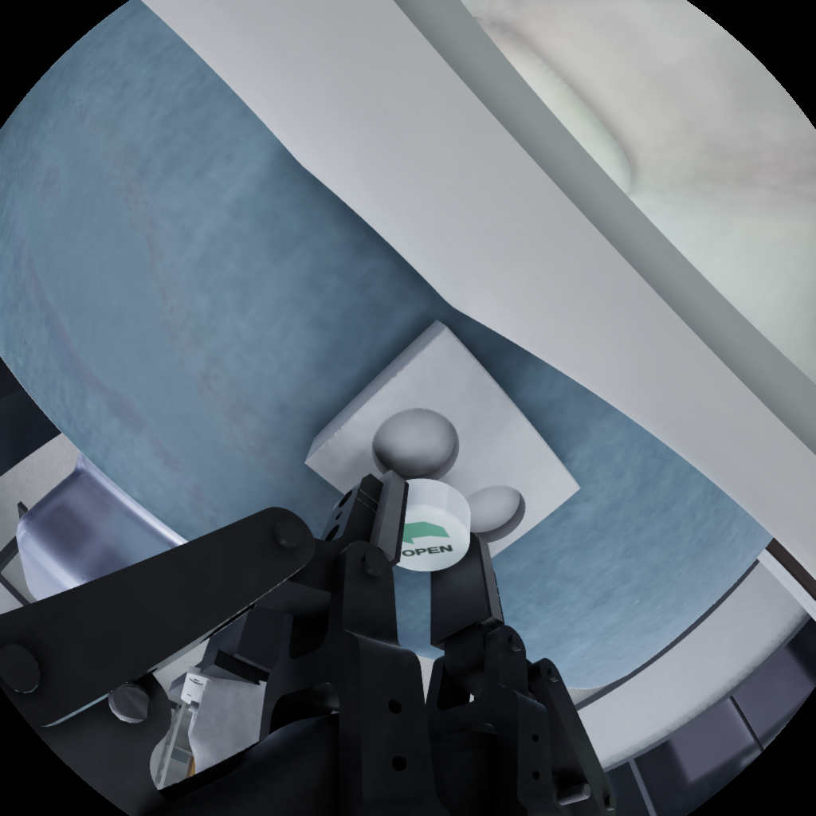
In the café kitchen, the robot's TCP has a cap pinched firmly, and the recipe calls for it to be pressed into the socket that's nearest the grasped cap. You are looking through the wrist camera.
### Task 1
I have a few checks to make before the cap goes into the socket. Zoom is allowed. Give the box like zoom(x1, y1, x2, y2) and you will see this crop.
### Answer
zoom(310, 360, 540, 590)
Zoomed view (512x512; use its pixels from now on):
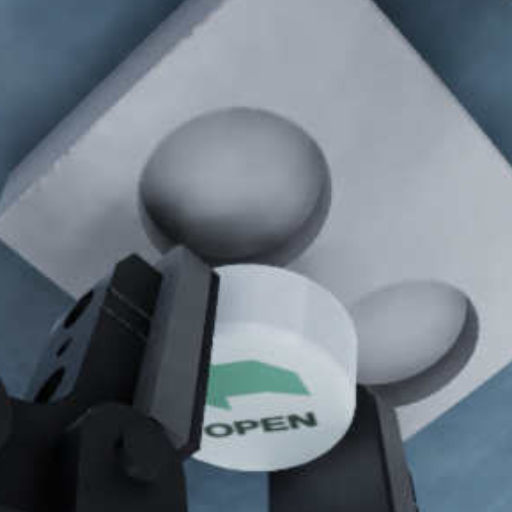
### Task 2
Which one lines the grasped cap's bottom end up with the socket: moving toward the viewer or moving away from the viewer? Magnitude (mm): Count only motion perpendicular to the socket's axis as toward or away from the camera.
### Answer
toward, 12.0 mm
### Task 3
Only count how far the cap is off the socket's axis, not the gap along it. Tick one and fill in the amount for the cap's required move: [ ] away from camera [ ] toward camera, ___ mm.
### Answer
Toward camera, 12.0 mm
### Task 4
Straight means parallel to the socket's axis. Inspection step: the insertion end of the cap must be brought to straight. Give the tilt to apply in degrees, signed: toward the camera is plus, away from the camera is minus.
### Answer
-2.2°
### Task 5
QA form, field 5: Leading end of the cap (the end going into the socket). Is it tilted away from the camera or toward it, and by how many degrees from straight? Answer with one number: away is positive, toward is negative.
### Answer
-2.2°
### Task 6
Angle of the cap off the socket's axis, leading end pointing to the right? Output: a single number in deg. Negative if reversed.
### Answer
12.7
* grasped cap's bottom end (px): (254, 344)
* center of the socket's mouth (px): (235, 199)
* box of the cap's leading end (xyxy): [154, 263, 356, 412]
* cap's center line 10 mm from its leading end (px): (247, 389)
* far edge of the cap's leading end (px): (268, 412)
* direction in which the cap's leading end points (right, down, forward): [0.14, -0.42, 0.90]
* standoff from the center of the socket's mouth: 26.5 mm
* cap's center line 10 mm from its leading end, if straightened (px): (262, 386)
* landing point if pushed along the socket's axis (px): (238, 256)
